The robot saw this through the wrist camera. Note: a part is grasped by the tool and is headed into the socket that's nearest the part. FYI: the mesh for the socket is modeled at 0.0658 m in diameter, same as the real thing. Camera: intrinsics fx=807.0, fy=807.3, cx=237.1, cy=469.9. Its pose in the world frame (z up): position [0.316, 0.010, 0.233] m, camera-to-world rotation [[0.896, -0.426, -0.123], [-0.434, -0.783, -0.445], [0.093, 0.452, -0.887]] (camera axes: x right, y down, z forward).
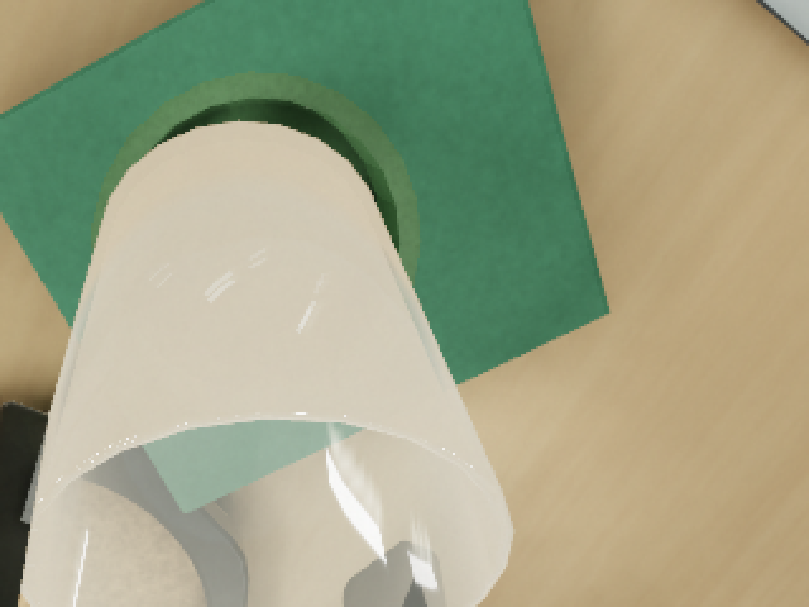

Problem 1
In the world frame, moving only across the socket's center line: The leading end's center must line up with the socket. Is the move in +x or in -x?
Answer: +x

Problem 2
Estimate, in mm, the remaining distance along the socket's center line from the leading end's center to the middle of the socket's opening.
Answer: Unclear when looking along the axis: roughly 4 to 24 mm. A side view would settle it.
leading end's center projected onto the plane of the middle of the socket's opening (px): (234, 244)
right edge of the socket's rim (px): (399, 253)

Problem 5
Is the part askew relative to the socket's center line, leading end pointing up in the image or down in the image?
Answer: up

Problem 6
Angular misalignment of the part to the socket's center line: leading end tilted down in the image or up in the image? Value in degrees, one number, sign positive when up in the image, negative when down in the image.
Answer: 24
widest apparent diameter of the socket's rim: 295 px
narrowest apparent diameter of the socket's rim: 284 px
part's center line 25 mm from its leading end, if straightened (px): (253, 285)
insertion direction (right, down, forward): [-0.09, -0.45, 0.89]

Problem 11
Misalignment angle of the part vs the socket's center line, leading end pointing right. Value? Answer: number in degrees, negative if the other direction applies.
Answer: 3

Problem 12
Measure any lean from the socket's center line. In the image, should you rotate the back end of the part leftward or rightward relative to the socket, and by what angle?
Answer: Rightward, 3°

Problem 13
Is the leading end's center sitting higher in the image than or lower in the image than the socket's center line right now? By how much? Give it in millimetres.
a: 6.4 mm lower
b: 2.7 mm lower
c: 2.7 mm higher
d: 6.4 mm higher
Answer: c

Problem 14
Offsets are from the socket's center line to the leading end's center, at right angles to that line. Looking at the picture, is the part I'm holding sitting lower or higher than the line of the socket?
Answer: higher
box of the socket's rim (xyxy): [113, 97, 399, 390]

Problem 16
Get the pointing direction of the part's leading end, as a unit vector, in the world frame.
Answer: [0.21, 0.34, -0.92]
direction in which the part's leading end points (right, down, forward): [-0.04, -0.77, 0.63]

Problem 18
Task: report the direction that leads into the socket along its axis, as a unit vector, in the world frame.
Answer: [0.00, 0.00, -1.00]
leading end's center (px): (240, 256)
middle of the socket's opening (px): (258, 255)
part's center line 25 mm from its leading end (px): (245, 334)

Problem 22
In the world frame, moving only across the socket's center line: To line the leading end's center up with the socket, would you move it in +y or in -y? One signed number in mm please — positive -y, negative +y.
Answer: 4.8
